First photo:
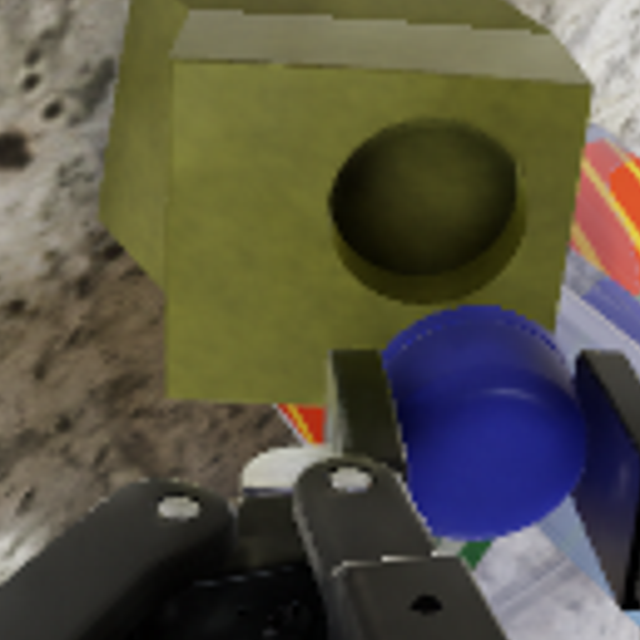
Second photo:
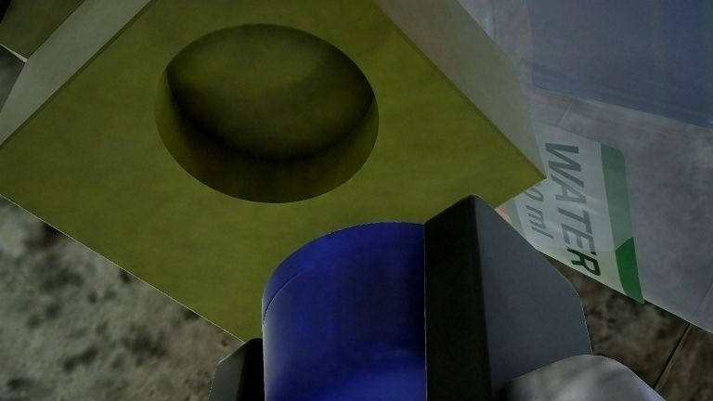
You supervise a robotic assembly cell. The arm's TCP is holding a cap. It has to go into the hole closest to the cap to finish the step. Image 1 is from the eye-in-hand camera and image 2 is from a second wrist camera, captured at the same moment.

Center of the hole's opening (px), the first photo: (428, 214)
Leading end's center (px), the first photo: (467, 392)
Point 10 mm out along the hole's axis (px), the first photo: (434, 239)
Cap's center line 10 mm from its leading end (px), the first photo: (477, 433)
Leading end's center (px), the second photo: (380, 300)
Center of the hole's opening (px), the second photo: (267, 122)
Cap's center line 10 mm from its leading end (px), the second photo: (389, 365)
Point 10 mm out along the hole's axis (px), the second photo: (263, 166)
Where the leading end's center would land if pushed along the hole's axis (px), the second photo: (373, 169)
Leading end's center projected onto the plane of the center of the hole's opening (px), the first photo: (449, 312)

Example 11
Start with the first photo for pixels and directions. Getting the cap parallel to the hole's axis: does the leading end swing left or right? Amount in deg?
0.4 deg right

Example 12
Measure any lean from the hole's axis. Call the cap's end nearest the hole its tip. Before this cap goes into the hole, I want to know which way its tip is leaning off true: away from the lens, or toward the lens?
Toward the lens

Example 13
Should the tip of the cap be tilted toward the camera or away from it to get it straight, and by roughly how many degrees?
Away from the camera, 4.6°

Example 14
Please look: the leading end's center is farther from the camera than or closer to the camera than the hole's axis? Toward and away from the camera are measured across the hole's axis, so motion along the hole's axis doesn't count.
Farther

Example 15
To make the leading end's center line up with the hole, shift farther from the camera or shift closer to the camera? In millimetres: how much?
18 mm closer

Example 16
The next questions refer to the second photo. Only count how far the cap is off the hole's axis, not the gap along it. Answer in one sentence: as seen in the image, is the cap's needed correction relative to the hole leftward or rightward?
Its needed correction is leftward.
